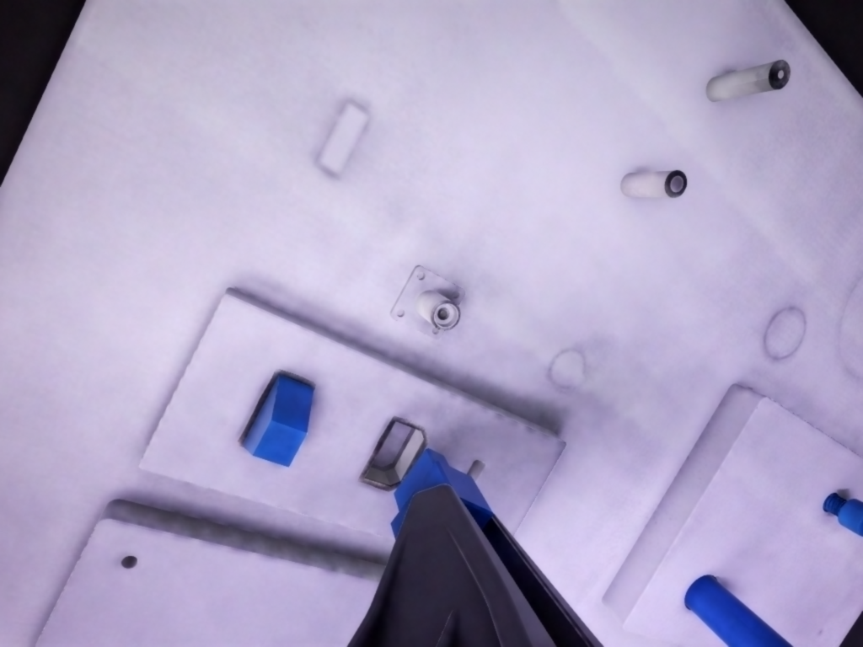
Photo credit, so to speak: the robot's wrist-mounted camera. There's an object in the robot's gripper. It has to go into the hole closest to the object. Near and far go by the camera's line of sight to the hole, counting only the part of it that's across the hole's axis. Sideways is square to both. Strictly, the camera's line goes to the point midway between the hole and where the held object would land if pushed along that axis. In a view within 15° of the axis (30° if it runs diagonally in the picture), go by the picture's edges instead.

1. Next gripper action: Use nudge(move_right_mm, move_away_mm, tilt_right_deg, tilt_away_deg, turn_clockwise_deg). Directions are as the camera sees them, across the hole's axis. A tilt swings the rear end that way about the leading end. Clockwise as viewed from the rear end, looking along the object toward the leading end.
nudge(-3.5, -2.6, 3, -1, -5)
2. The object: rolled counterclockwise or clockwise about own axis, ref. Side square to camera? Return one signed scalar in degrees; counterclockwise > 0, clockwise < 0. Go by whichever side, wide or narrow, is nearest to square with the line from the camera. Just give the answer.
35
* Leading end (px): (421, 476)
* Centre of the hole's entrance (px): (396, 455)
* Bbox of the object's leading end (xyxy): [394, 448, 444, 501]
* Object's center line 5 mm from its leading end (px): (425, 487)
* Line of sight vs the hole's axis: 33°
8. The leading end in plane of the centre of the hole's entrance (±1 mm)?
No
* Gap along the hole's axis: 11.2 mm
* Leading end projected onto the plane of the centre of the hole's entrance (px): (410, 456)
